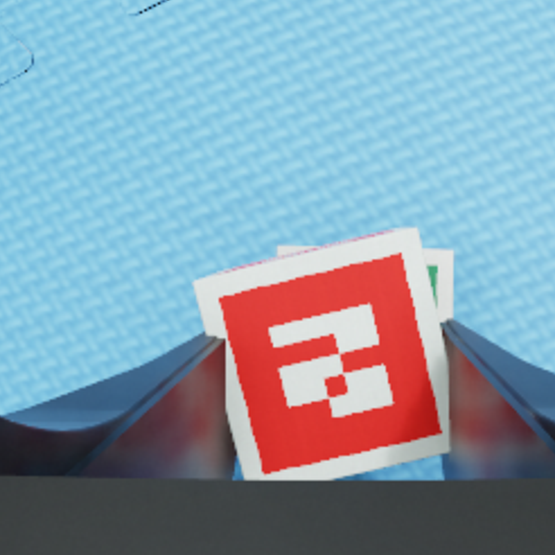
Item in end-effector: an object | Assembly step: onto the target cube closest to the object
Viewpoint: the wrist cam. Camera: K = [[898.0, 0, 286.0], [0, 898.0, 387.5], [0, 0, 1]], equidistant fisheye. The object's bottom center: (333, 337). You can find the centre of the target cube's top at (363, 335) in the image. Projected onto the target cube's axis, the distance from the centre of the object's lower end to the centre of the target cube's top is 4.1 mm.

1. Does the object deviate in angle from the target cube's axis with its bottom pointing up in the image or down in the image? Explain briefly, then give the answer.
Bottom at (333, 337)
30 mm back along its center line: (331, 363)
If it were straight, that would be at (326, 324)
The difference has a component of 38.7 px down in the image
At about 6.91 px/mm, that's 38.7 / 6.91 = 5.6 mm
Its upper end leans asin(5.6 / 30) = 11° that way, so its bottom points up in the image
So: Up
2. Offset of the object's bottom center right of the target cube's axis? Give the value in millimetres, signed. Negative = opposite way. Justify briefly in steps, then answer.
Bottom at (333, 337), target cube at (363, 335)
Gap along the axis ≈ 4.1 mm
Pushed straight on, it lands at (334, 339)
Its miss has a component of 28.9 px left
Scale that way ≈ 5.49 px/mm
Offset = 28.9 / 5.49 = 5.3 mm
So: -5.3
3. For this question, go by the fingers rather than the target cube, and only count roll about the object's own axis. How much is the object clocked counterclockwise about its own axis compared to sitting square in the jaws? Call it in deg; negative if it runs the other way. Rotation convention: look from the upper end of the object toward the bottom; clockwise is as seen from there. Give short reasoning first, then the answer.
Across its bottom, its midline runs from (244, 358) to (422, 316)
Square in the fingers, that would run from (241, 338) to (425, 337)
So it's rolled about 13° counterclockwise
So: 13
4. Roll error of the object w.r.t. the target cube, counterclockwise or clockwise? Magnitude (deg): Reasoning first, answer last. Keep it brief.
Across its bottom, its midline runs from (244, 358) to (422, 316)
Matched to the target cube, that would run from (241, 335) to (425, 340)
So it's rolled about 15° counterclockwise
So: Counterclockwise, 15 degrees
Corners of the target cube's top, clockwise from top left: (275, 244), (454, 248), (450, 428), (270, 423)
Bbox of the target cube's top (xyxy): [270, 244, 454, 428]
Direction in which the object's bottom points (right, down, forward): [0.06, -0.18, 0.98]
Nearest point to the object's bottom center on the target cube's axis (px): (363, 333)
